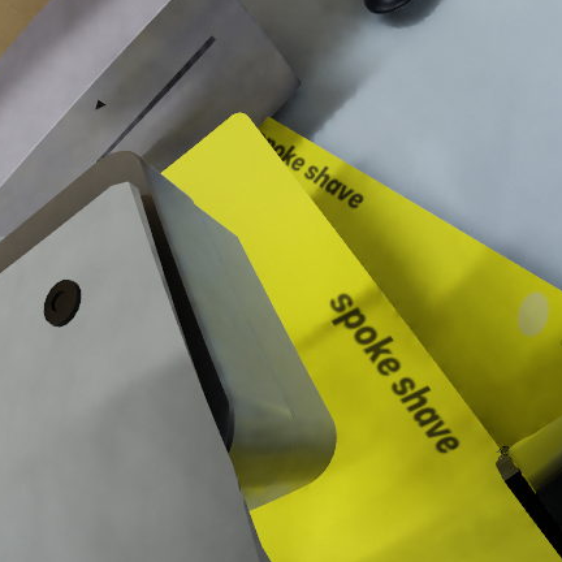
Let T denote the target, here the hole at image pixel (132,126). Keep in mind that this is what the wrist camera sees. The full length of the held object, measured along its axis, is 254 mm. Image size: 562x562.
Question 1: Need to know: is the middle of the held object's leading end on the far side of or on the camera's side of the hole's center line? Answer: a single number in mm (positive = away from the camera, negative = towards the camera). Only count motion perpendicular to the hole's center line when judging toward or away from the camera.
2.6
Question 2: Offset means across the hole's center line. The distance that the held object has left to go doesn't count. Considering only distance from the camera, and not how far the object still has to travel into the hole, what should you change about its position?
Move it closer to the camera
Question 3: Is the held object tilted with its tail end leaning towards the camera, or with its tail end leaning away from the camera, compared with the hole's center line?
Away
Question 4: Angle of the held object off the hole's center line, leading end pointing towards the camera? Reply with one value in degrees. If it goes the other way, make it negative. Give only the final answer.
12
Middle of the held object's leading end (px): [142, 187]
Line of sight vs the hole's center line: 48°
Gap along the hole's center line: 19.7 mm
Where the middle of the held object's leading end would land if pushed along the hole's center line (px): [113, 146]
